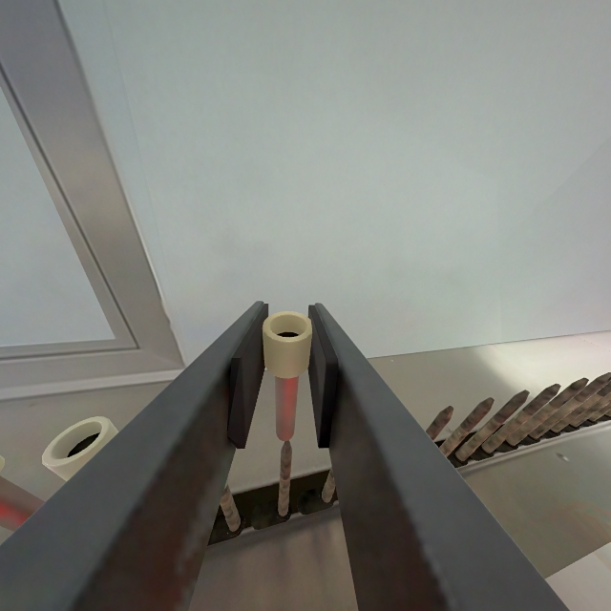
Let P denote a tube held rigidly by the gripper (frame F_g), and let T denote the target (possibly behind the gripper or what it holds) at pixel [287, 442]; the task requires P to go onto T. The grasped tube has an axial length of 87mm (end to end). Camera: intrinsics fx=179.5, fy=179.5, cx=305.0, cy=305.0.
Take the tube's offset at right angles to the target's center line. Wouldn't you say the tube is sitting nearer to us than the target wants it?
Yes

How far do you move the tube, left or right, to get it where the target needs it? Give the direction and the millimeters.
1.7 mm right

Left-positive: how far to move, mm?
-1.7 mm

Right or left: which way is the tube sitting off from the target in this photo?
left

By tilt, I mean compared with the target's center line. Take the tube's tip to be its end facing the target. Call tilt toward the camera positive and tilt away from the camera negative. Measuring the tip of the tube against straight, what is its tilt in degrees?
-2°

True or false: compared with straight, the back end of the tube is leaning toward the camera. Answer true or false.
true
